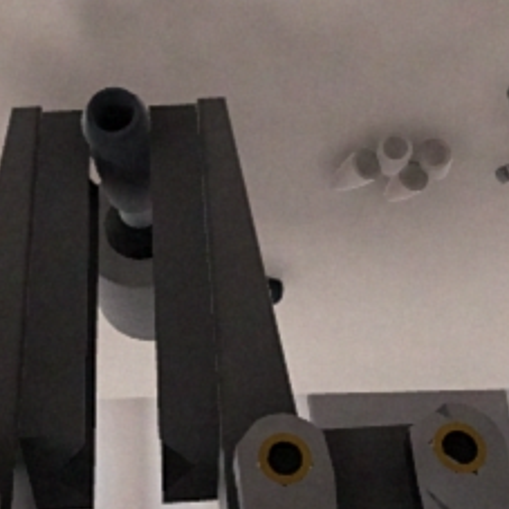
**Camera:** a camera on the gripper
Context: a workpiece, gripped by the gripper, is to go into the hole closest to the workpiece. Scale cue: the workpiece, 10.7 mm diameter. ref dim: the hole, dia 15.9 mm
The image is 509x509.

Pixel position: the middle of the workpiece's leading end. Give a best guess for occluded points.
(140, 207)

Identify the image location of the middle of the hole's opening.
(141, 224)

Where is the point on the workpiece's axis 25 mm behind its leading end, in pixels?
(128, 166)

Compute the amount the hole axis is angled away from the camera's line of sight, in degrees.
25

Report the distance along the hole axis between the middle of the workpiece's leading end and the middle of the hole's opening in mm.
22 mm

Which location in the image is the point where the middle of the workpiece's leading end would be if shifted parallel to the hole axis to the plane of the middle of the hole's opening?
(149, 252)

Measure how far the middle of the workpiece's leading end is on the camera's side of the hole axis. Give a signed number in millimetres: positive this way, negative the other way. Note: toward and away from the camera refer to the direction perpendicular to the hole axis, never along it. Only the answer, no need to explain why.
+7

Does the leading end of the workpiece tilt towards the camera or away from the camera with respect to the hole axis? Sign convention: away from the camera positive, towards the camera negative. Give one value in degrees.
+9

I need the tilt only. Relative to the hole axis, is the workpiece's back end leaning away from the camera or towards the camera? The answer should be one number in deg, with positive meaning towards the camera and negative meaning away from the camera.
+9
